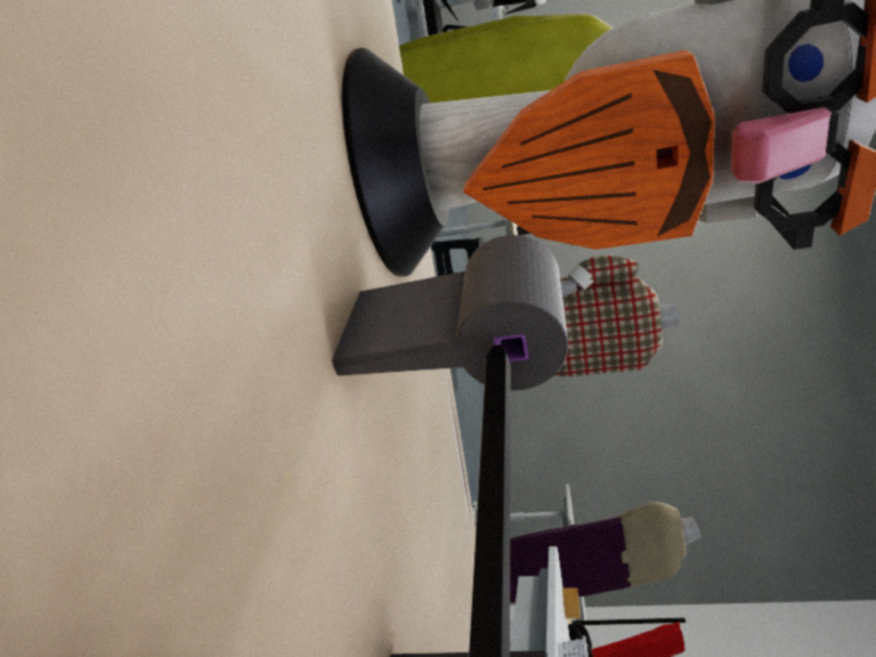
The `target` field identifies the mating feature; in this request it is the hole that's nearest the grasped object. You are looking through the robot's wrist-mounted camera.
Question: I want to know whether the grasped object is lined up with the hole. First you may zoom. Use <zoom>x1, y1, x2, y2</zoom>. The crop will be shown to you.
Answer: <zoom>440, 320, 560, 440</zoom>
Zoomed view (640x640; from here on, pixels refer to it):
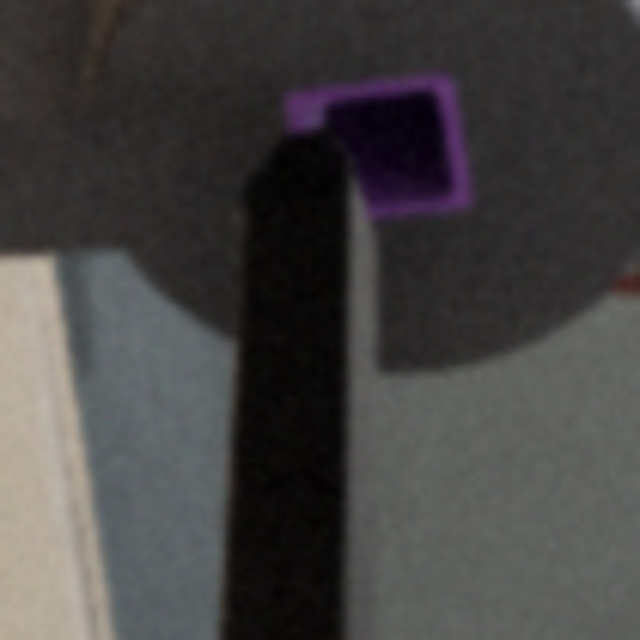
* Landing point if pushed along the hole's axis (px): (313, 125)
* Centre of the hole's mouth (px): (379, 150)
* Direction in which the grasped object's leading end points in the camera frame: [0.10, -0.59, 0.80]
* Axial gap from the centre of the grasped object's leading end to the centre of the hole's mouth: 2 mm
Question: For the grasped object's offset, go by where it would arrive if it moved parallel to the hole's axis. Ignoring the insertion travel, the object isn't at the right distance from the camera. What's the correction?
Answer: Move it farther from the camera.
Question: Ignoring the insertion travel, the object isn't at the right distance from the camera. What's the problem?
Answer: It's too close to the camera.
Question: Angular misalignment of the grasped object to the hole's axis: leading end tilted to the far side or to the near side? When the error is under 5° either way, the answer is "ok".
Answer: ok
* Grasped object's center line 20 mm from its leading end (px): (305, 391)
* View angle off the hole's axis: 37°
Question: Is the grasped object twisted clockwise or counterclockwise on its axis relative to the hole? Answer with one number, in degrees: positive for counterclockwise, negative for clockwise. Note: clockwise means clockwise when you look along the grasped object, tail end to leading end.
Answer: 6
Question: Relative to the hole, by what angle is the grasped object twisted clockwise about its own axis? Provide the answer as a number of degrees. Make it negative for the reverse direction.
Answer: -6
